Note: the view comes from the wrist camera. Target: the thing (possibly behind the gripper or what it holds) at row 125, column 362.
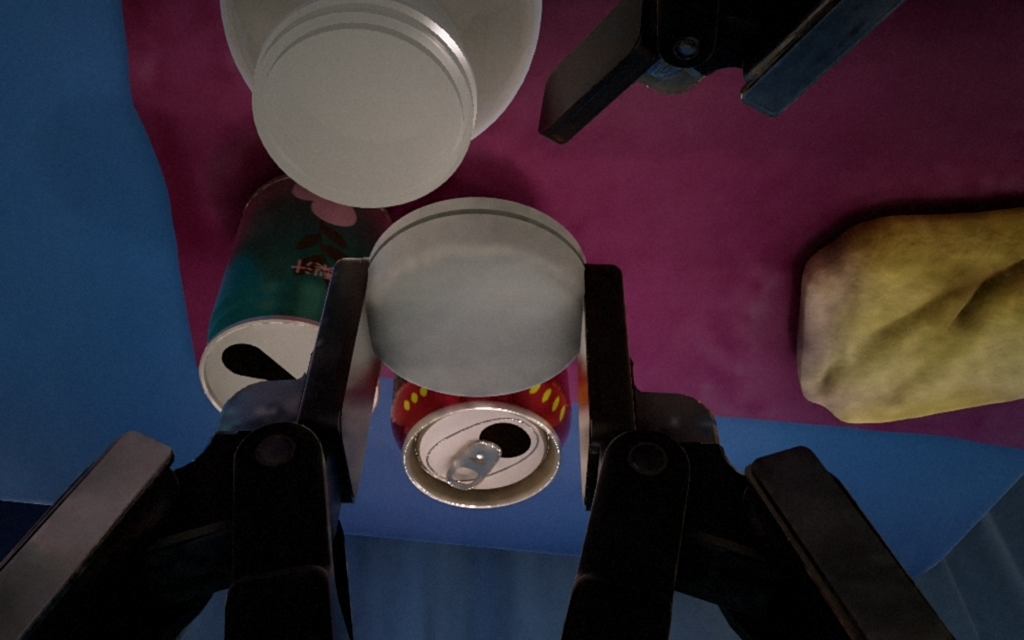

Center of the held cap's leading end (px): (477, 281)
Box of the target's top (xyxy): [258, 28, 463, 208]
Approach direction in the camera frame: [-0.03, -0.67, 0.74]
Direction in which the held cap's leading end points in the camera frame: [-0.02, -0.74, 0.67]
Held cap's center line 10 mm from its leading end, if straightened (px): (478, 319)
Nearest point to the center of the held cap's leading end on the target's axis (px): (353, 176)
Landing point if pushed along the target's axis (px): (477, 227)

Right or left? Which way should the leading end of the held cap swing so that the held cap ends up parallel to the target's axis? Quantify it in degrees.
0°

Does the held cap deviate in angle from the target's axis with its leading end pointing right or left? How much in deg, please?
0°

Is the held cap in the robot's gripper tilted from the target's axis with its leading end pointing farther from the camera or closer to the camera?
Closer

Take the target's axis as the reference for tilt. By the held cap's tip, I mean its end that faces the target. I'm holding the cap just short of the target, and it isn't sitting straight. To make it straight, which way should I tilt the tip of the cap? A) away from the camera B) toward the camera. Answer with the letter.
A

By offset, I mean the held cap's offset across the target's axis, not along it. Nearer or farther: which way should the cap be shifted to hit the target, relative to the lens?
Nearer

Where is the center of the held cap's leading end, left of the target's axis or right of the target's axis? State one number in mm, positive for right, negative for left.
22.0
